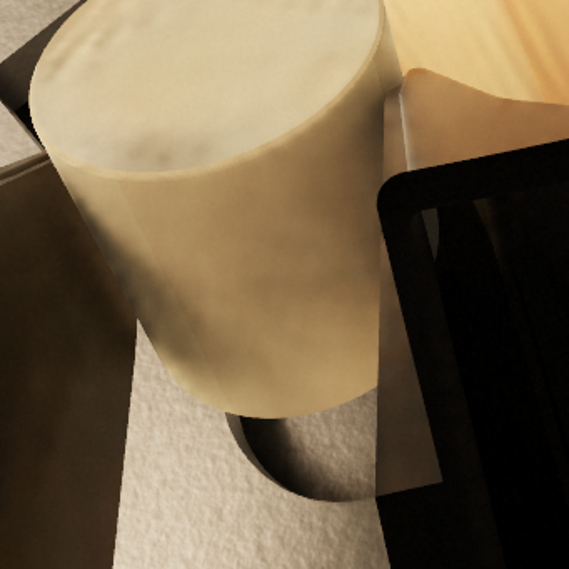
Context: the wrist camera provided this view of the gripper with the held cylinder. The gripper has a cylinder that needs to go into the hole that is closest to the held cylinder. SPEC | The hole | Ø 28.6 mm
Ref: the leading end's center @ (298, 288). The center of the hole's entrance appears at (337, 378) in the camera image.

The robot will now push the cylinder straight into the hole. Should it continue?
Not yet. Tilt the cylinder's tail end 9 deg to the right and 27 deg toward the bottom of the picture, pivoting on its leading end. Shift the cylinder 1 mm to the right and 3 mm toward the bottom of the picture. Then slide it straight in.
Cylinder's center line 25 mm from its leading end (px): (219, 85)
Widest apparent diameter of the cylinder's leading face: 307 px
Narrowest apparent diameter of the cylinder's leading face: 230 px
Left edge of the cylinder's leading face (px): (154, 306)
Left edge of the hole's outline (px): (220, 379)
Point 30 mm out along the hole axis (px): (315, 337)
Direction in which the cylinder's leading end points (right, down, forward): [0.24, 0.73, 0.64]
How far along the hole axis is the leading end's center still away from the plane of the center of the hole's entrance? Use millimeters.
Can't tell exactly when looking along the axis: probably 28 to 43 mm. A look from the side would settle it.
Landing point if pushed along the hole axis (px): (331, 355)
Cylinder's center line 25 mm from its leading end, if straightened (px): (263, 216)
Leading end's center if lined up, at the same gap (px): (306, 318)
